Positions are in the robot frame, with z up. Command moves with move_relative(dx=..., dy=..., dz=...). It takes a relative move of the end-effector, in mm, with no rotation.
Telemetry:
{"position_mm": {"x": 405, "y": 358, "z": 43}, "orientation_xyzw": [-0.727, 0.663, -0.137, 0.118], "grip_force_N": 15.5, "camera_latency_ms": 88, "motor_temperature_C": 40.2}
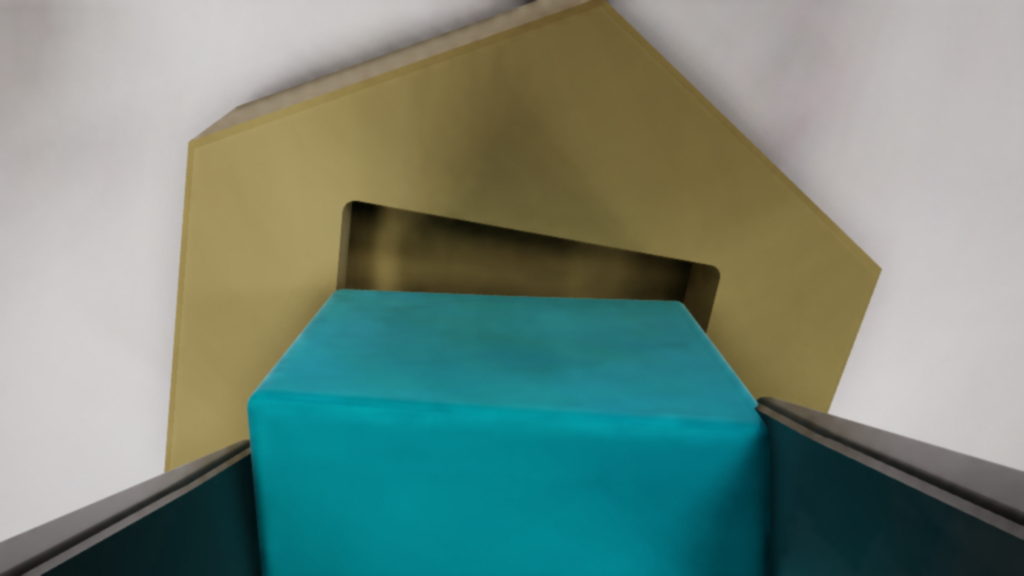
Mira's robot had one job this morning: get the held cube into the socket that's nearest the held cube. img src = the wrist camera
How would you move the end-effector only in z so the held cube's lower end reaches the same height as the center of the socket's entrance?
move_relative(dx=0, dy=0, dz=-5)
